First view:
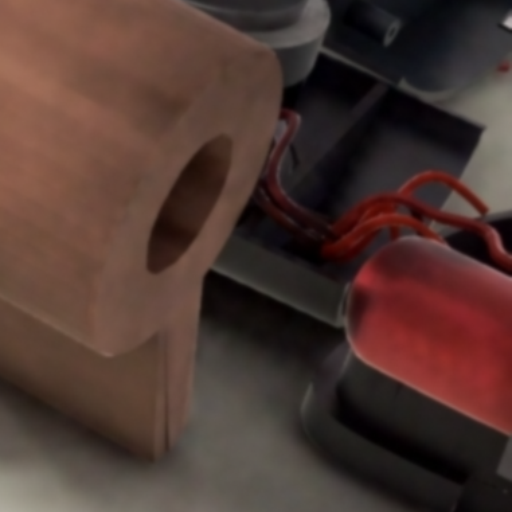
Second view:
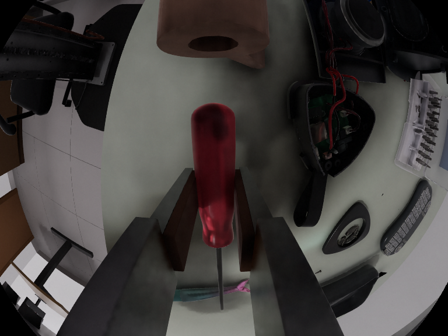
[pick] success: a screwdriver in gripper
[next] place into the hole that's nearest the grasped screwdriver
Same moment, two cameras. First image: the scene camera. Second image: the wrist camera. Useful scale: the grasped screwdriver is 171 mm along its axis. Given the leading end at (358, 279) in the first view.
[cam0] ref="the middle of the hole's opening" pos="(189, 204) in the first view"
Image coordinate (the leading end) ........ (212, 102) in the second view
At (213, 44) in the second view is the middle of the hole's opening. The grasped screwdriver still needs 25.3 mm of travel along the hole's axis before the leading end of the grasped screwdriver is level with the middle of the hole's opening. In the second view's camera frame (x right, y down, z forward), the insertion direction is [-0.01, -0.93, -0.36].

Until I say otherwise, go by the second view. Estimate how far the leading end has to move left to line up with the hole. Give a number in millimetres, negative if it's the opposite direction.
-0.4
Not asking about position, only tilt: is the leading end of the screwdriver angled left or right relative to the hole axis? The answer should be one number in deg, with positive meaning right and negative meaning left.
-0.3
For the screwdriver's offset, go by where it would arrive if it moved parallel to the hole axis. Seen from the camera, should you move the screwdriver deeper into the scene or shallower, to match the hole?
Deeper
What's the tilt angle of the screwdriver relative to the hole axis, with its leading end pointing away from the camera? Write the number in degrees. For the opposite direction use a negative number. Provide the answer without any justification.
0.6
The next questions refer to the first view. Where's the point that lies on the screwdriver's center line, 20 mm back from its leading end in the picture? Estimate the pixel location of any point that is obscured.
(493, 351)
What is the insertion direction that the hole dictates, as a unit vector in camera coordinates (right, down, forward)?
[-0.81, -0.48, 0.34]
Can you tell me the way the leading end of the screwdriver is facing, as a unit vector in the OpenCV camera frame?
[-0.81, -0.47, 0.34]
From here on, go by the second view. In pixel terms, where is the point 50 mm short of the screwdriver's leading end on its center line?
(216, 211)
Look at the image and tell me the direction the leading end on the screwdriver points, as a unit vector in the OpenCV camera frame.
[-0.02, -0.94, -0.35]
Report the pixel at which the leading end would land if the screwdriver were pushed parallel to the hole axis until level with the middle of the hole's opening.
(212, 42)
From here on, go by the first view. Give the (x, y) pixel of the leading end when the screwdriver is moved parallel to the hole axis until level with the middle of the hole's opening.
(194, 189)
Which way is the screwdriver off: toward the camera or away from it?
Toward the camera, 1.3 mm.
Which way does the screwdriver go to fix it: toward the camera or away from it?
Away from the camera, 1.3 mm.
